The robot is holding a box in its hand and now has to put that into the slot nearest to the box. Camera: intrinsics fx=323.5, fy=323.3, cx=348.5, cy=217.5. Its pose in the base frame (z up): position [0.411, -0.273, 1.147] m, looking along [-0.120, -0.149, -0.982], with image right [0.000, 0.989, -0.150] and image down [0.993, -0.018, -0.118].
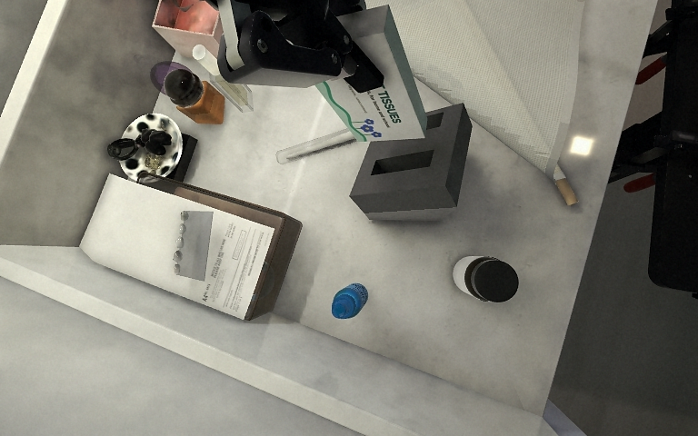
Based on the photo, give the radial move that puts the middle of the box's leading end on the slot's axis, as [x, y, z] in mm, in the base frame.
[5.3, -7.2, -0.6]

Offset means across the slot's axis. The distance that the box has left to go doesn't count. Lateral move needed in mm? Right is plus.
-8.8 mm

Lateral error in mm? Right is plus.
8.8 mm

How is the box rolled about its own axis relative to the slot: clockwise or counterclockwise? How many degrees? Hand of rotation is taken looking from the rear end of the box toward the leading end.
Counterclockwise, 0.4 degrees

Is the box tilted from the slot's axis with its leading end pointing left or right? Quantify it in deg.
Left, 1.1 degrees

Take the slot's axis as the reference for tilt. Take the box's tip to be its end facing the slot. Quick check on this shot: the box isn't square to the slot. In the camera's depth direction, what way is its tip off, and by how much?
Away from the camera, 22.0°

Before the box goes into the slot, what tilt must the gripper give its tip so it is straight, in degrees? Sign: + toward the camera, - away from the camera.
+22.0°

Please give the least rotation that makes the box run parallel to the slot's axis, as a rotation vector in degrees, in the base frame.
[11, -19, -3]

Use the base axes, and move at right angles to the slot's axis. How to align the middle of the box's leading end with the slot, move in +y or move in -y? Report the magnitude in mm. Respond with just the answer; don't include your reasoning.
-y, 7.2 mm
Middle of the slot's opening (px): (400,163)
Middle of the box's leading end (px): (391,130)
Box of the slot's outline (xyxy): [370, 149, 434, 175]
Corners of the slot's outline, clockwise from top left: (375,160), (434,149), (429,166), (370,175)
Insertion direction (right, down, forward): [0.53, 0.55, 0.64]
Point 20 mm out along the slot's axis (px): (392,149)
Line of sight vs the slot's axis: 51.9 degrees
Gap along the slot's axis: 36.9 mm
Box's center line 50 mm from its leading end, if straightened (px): (364,87)
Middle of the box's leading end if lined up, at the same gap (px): (384,136)
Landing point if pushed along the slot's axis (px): (407,157)
